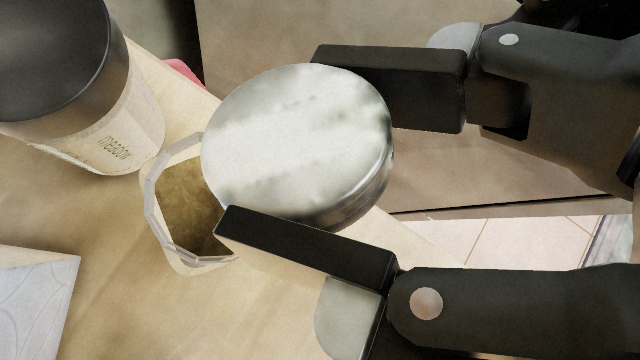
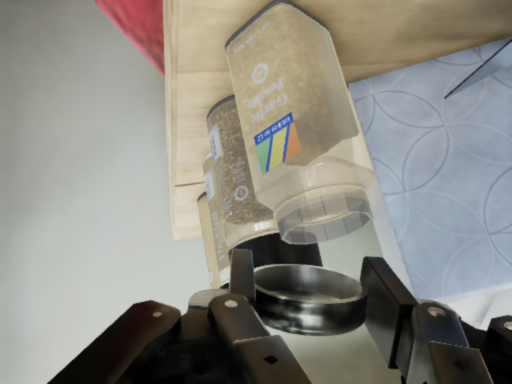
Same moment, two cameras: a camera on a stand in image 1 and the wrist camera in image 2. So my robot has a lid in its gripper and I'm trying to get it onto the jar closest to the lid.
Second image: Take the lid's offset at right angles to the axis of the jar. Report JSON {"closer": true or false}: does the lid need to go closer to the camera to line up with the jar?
{"closer": false}
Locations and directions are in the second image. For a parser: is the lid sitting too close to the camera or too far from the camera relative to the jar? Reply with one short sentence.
It is too close to the camera.
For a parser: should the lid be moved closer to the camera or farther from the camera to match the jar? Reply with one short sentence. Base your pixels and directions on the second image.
It should be moved farther from the camera.
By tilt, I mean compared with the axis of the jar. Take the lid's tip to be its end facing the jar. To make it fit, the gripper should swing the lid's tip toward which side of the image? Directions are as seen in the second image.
Left
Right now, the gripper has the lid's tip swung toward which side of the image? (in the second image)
Right
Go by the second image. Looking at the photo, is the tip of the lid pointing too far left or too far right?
It's pointing too far right.
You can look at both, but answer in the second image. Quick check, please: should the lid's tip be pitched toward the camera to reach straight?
No
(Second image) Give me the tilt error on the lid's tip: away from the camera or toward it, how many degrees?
Toward the camera, 27.7°
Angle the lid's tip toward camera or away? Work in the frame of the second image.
away
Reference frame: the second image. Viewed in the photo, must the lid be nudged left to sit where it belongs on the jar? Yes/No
No
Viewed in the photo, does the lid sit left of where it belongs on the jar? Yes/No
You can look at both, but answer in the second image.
Yes
